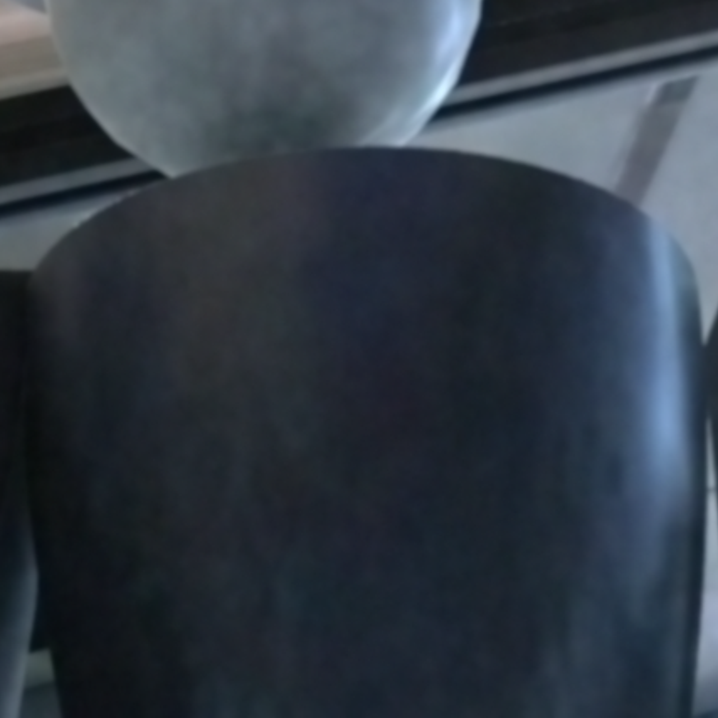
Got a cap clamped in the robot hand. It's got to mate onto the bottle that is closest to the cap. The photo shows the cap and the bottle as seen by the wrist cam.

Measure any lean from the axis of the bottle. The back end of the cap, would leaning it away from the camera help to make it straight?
Yes

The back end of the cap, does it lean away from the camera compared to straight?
No

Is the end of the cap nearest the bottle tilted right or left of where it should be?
right
